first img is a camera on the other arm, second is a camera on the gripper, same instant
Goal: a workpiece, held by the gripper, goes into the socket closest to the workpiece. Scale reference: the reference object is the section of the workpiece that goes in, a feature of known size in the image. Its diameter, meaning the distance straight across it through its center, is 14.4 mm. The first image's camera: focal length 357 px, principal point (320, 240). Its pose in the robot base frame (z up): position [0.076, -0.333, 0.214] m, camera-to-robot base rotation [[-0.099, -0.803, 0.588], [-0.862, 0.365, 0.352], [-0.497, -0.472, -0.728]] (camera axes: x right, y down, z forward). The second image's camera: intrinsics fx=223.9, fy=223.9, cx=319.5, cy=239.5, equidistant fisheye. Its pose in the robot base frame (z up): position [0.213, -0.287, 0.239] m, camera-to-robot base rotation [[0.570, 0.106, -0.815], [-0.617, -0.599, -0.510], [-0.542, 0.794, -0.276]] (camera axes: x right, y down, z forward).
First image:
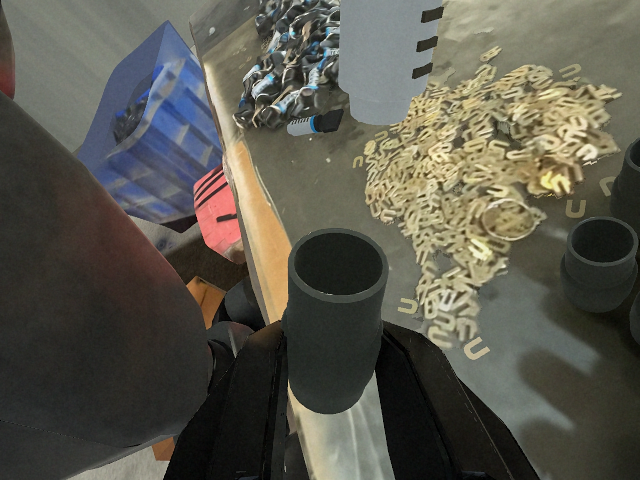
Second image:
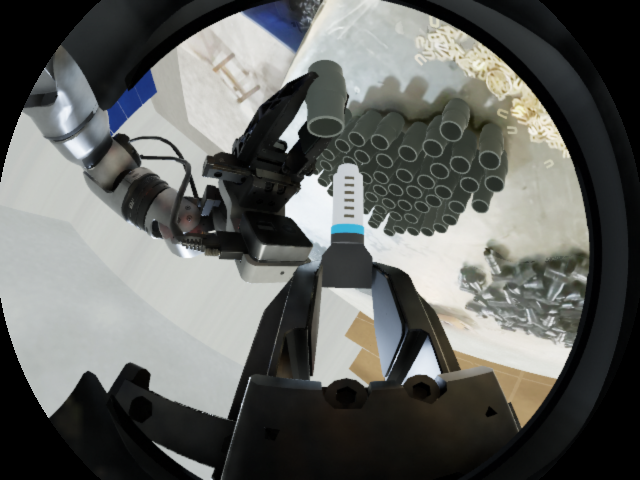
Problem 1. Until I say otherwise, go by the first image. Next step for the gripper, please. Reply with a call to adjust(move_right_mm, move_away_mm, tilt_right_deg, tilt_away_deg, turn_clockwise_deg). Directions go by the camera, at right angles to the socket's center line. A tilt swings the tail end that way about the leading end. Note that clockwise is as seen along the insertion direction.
adjust(-4.4, -10.6, 2, 1, 0)
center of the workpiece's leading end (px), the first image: (378, 112)
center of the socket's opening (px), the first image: (338, 259)
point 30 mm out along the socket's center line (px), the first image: (350, 117)
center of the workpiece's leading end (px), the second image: (348, 167)
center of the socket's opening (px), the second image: (325, 128)
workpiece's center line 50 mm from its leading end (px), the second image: (346, 270)
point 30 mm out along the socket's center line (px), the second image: (326, 176)
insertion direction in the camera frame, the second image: [0.00, -0.99, 0.13]
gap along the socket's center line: 26.8 mm
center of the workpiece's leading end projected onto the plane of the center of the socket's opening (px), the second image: (345, 125)
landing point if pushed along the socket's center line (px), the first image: (362, 229)
